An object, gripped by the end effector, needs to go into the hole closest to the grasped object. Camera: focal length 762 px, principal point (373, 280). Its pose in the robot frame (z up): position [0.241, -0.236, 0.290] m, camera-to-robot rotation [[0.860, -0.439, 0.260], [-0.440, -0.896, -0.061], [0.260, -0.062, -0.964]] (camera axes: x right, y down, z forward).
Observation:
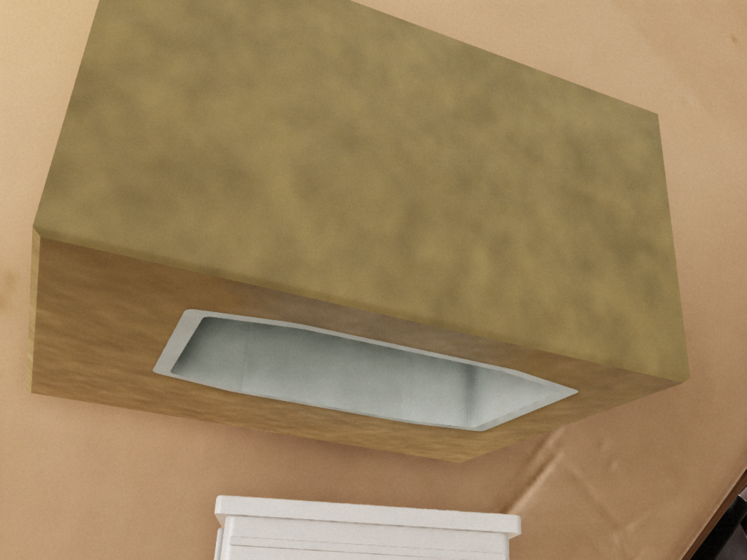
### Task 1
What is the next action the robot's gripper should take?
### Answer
Roll the object 17.3° clockwise, as seen from its rear end. Shift the object 1.6 mm to the left and 29.2 mm nearer to the camera. Then guide it straight in.
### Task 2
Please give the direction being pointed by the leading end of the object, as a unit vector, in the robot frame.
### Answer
[0.55, 0.76, -0.34]
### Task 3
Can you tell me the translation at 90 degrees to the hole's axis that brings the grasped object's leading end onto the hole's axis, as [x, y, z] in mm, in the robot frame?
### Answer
[-2.0, 13.4, 26.0]
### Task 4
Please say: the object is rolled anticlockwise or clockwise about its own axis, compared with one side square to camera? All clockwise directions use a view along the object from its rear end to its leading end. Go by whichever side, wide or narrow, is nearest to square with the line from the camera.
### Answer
Clockwise
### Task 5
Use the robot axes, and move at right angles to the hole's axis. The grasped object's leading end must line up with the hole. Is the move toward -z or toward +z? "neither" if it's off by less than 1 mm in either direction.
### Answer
+z
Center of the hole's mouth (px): (361, 381)
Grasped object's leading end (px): (364, 515)
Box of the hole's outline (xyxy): [166, 308, 572, 430]
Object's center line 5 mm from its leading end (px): (362, 550)
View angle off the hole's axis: 72.0°
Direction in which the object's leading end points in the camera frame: [0.05, -0.90, 0.43]
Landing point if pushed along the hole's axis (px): (369, 439)
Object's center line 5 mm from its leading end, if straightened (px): (362, 550)
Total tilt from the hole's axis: 0.8°
